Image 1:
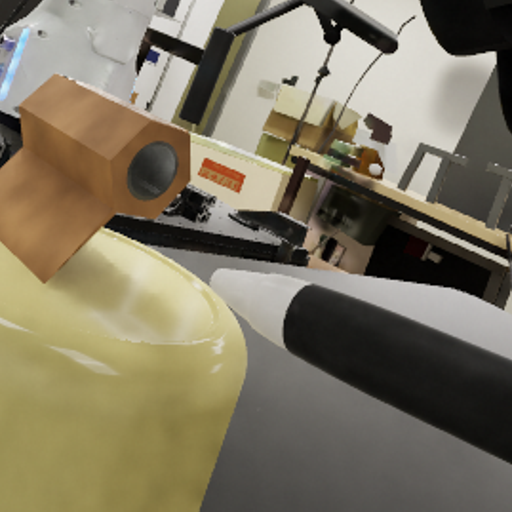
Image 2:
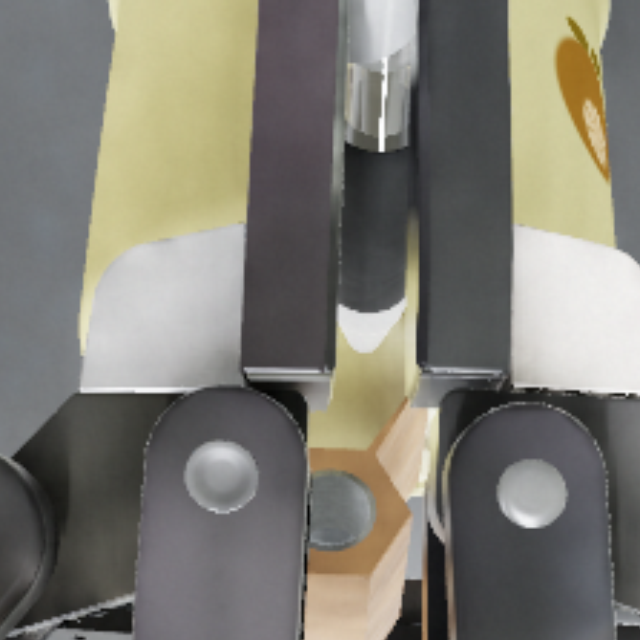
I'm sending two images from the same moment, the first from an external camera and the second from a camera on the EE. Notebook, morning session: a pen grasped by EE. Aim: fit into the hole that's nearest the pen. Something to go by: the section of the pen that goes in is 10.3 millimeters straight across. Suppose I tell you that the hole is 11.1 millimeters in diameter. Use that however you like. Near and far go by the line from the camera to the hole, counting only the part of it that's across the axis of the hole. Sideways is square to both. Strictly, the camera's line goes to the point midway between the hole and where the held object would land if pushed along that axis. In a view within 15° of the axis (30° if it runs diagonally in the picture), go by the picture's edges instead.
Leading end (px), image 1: (217, 280)
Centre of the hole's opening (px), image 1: (153, 171)
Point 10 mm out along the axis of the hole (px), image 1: (183, 188)
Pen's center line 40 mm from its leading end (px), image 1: (437, 377)
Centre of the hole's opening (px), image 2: (330, 509)
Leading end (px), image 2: (364, 338)
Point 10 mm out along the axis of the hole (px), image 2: (331, 477)
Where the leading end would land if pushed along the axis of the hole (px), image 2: (358, 449)
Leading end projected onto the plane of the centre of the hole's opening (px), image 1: (121, 213)

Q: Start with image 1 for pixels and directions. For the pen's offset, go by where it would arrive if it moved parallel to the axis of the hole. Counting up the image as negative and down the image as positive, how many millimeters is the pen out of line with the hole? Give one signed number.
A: +10.4 mm

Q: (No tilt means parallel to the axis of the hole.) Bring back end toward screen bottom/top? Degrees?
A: Toward screen bottom, 8.2°

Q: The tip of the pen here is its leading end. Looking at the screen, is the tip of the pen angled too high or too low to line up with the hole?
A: Too low
